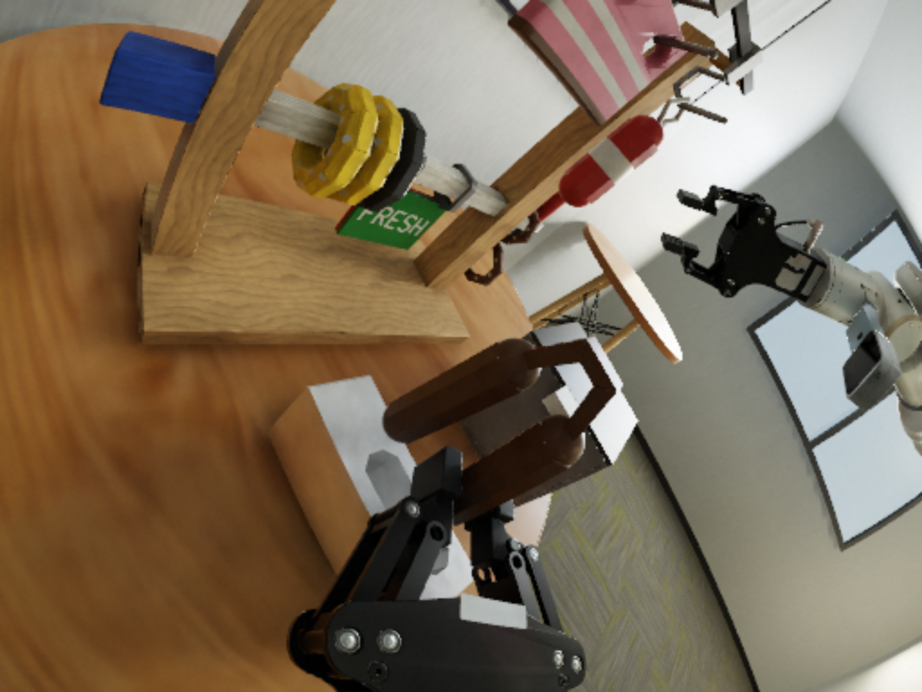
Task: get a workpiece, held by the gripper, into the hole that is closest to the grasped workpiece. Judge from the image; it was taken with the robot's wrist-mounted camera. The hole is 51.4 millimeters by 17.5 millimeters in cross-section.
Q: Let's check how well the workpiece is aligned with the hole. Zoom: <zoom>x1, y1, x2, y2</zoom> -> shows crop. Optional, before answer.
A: <zoom>300, 320, 650, 670</zoom>
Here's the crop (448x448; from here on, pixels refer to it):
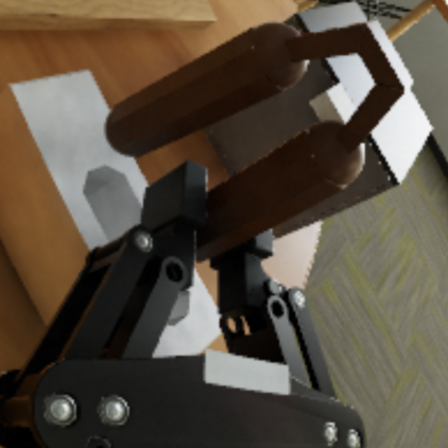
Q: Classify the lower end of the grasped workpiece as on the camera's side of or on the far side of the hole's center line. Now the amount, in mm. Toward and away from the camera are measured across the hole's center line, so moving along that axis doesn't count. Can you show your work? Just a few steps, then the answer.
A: Leading end at (143, 191), hole at (138, 245)
Gap along the axis ≈ 6.8 mm
Pushed straight in, it lands at (129, 198)
Its miss has a component of 13.9 px away from the camera
Scale that way ≈ 2.57 px/mm
Offset = 13.9 / 2.57 = 5.4 mm
Answer: Far side, 5.4 mm
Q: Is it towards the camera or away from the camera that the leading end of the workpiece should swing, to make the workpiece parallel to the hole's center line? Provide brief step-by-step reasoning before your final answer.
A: If it were straight, the workpiece would be seen about 43° from end-on
It's seen about 45° from end-on
Its tail end leans 45 - 43 = 2° away from the camera, so its leading end points towards the camera
Answer: Away
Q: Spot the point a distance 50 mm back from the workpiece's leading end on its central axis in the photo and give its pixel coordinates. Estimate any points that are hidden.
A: (278, 119)
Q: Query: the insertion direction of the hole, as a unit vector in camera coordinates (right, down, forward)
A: [-0.67, 0.53, 0.52]
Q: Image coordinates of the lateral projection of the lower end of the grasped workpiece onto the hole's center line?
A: (152, 239)
